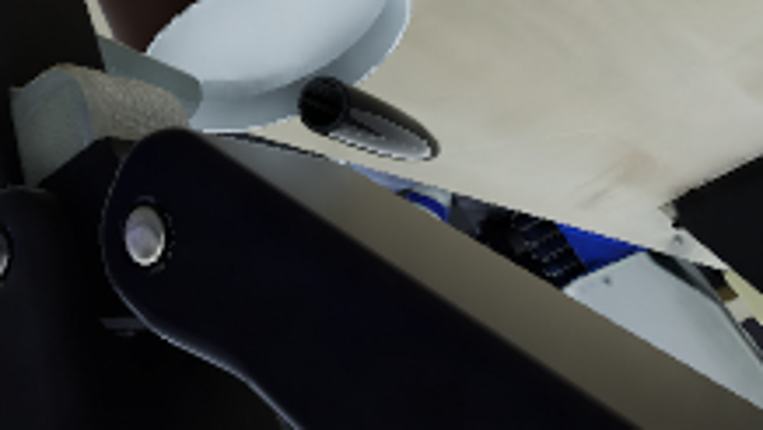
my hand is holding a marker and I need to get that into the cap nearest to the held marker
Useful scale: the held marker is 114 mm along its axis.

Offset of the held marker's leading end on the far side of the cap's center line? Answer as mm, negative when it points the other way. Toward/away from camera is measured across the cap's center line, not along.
-2.8
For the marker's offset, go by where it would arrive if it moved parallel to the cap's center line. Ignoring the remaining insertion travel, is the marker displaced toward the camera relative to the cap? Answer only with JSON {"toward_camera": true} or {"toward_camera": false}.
{"toward_camera": true}
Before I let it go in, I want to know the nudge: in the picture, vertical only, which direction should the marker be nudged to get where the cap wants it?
Up
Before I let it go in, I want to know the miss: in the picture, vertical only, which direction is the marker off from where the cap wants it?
Down
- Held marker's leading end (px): (183, 98)
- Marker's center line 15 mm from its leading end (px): (123, 73)
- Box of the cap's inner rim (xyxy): [301, 80, 342, 127]
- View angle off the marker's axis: 46 deg
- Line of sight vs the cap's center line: 34 deg
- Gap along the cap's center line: 44.5 mm
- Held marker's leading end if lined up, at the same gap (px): (188, 49)
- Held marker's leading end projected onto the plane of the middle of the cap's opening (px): (320, 146)
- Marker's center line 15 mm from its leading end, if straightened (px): (124, 77)
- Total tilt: 3 deg
